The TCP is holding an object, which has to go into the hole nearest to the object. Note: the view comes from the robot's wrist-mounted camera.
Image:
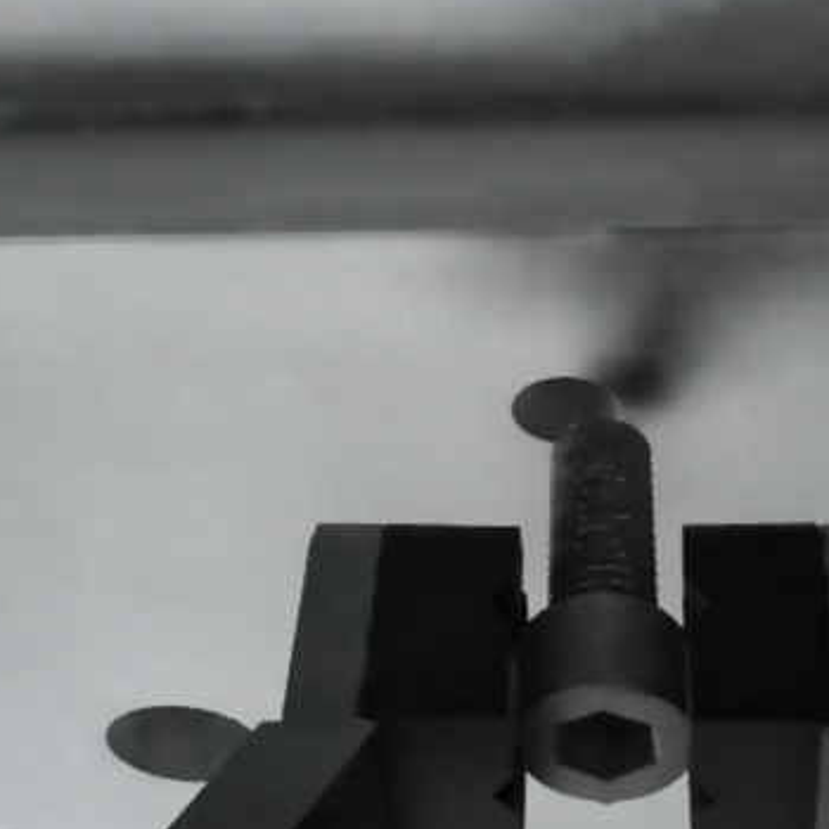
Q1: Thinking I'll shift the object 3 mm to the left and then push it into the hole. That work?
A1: No. Tilt the object's rear end 10° away from the viewer, pivoting on its leading end. Then make that move, and guide it straight in.
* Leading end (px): (600, 450)
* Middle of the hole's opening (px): (566, 411)
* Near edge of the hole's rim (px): (566, 378)
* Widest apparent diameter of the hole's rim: 108 px
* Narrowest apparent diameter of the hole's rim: 65 px
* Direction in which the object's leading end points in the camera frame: [0.04, -0.52, 0.85]
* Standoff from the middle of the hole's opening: 4 mm
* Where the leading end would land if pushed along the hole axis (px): (600, 412)
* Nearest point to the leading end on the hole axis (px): (565, 450)
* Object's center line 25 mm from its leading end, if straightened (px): (600, 742)
